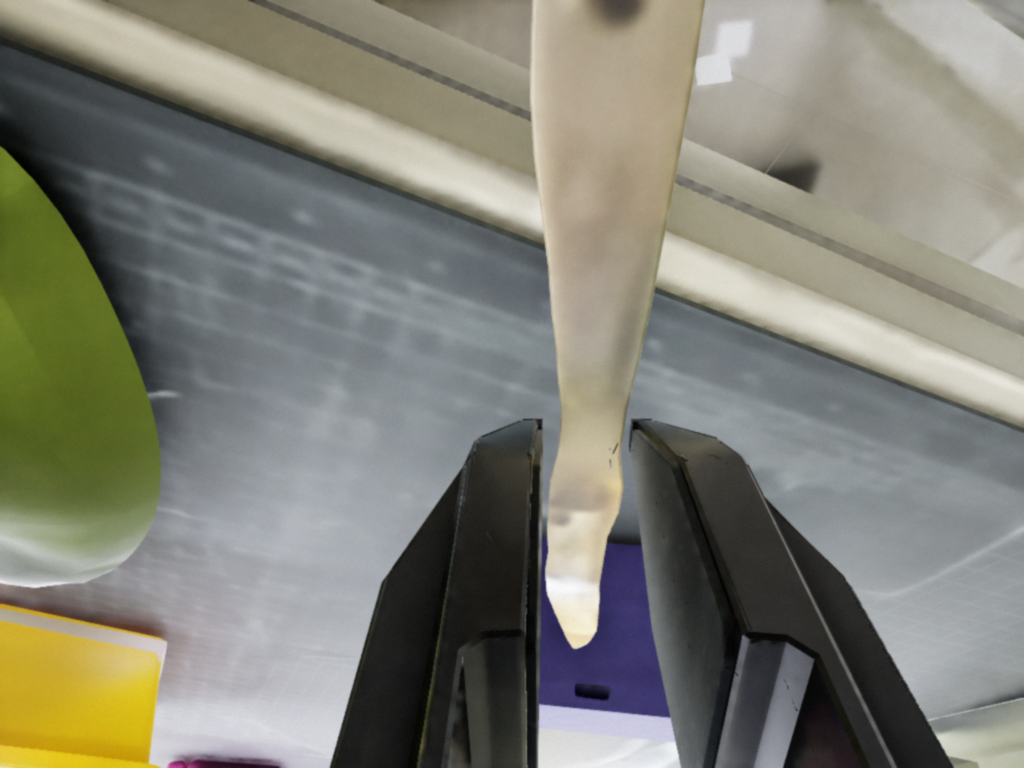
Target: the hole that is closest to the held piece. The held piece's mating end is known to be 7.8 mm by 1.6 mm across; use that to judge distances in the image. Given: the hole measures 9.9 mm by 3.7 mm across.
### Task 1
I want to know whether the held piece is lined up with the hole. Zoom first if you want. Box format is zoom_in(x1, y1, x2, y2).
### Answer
zoom_in(510, 600, 630, 720)
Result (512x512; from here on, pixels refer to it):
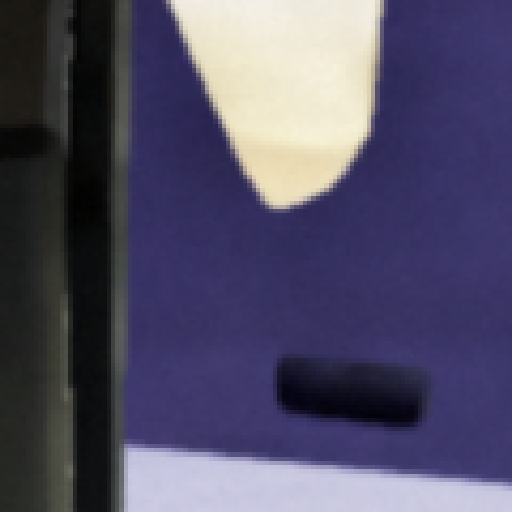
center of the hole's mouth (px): (353, 391)
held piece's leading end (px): (281, 204)
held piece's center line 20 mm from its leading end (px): (292, 64)
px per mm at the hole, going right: 16.2
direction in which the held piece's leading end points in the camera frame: [0.04, 0.67, 0.74]
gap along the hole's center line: 19.9 mm
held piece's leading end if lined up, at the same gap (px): (376, 285)
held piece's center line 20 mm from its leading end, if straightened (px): (298, 70)
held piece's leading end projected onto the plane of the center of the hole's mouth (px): (266, 315)
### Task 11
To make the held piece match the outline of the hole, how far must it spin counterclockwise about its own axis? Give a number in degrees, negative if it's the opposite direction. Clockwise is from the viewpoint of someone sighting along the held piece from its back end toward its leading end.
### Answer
3
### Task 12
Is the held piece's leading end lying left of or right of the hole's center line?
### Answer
left
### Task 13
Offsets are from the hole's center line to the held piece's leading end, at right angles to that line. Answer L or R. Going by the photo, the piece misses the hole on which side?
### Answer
L
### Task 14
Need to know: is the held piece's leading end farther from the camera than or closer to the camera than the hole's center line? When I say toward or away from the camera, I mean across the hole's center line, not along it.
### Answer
farther
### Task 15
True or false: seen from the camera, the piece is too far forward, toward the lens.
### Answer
False
